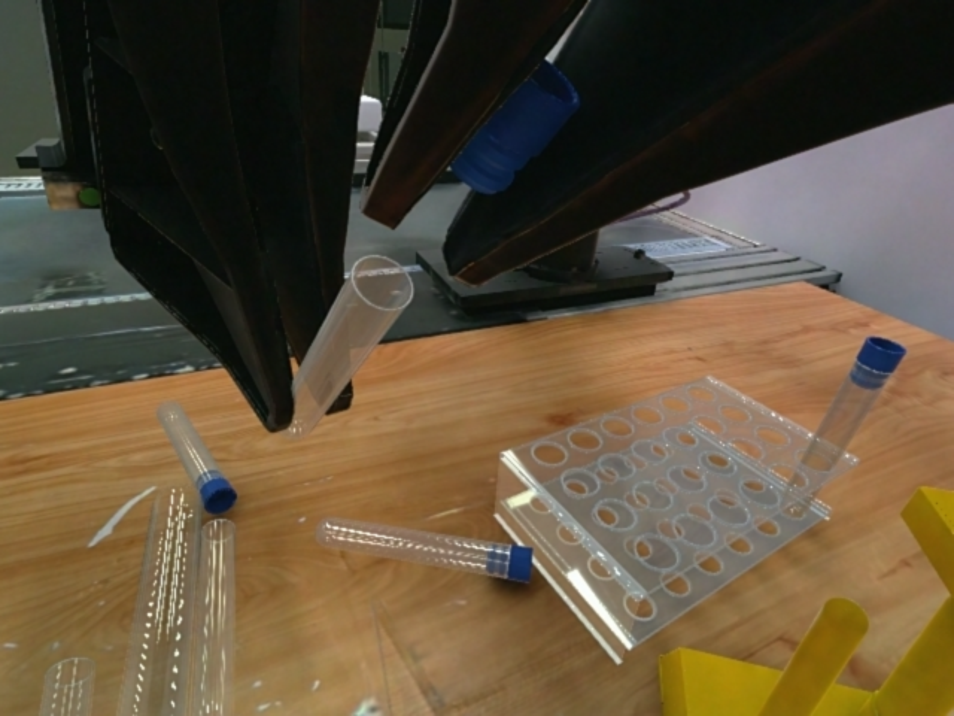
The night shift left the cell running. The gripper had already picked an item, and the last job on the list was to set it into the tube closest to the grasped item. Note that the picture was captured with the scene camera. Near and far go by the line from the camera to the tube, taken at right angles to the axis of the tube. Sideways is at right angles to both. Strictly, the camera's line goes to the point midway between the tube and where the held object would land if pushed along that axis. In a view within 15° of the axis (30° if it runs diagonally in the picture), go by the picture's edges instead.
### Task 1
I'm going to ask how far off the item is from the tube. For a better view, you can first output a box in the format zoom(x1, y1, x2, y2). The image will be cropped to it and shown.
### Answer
zoom(250, 0, 680, 430)
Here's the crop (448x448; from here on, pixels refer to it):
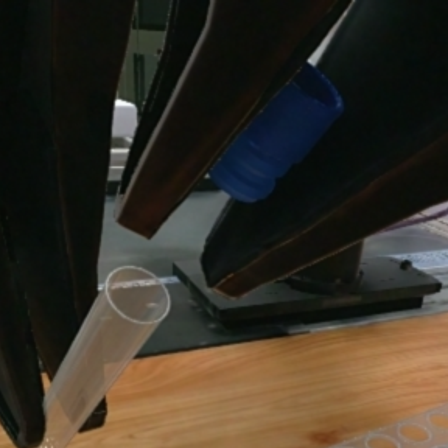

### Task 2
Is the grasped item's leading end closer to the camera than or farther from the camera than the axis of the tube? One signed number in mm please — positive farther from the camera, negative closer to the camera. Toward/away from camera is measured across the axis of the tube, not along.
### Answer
3

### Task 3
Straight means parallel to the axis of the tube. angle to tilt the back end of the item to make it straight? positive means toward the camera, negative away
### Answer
+10°

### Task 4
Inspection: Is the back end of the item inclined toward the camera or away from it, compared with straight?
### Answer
The back end is inclined 10° away from the camera.

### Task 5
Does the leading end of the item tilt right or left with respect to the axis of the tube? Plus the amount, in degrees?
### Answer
1 degree left

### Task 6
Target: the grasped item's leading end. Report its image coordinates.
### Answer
(231, 179)

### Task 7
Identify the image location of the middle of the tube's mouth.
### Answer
(138, 294)

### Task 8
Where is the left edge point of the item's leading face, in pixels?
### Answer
(200, 154)

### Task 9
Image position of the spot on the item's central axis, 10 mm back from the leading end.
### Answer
(273, 120)

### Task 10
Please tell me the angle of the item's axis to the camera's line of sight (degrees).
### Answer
65

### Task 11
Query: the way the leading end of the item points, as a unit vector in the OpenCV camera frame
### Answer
[-0.55, 0.55, 0.63]

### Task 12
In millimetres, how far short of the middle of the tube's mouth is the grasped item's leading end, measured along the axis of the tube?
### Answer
29 mm

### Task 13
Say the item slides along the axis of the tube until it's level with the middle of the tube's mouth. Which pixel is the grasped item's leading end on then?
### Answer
(155, 290)

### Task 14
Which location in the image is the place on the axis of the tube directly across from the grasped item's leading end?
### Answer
(212, 180)
